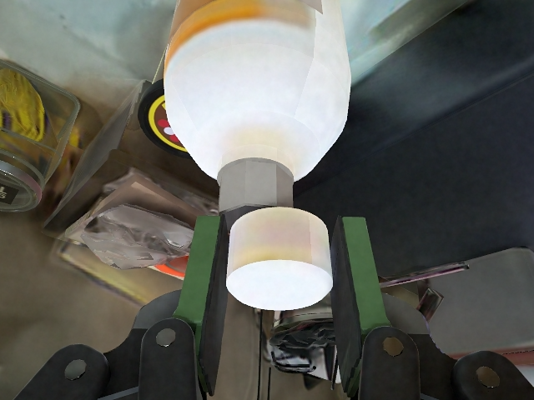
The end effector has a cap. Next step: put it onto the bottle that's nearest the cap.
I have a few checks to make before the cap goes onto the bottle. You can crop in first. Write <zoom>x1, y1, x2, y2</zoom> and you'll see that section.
<zoom>160, 110, 380, 330</zoom>
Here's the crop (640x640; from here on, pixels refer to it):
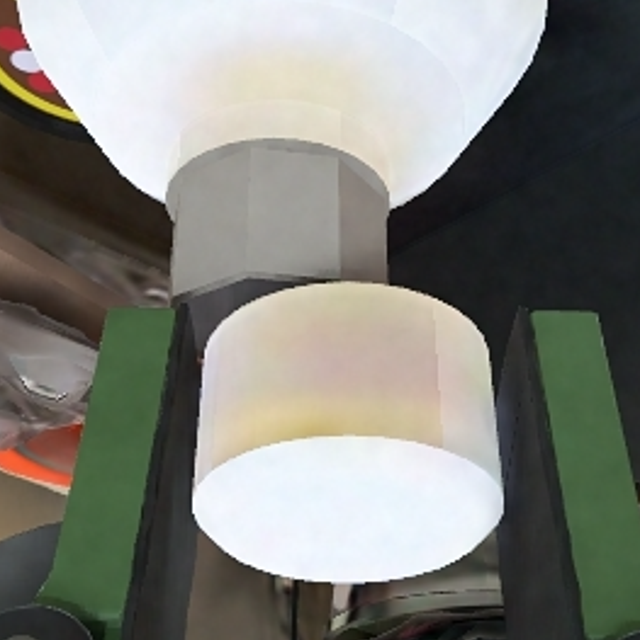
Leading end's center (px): (346, 366)
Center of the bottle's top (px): (274, 328)
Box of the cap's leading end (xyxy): [204, 281, 488, 435]
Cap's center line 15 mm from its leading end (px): (347, 482)
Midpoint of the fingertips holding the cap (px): (347, 380)
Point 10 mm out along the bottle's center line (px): (271, 404)
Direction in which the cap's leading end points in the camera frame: [0.01, -0.79, 0.61]
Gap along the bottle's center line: 6 mm
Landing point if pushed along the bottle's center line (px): (345, 322)
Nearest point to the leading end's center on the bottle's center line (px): (272, 371)
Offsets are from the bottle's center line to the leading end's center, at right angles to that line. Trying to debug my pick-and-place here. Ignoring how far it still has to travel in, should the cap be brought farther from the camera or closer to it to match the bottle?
Farther
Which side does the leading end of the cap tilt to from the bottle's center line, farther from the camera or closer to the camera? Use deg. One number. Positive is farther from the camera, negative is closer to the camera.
6
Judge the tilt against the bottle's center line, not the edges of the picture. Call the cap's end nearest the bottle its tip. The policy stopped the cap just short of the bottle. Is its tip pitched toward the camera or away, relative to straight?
Its tip is pitched away from the camera.
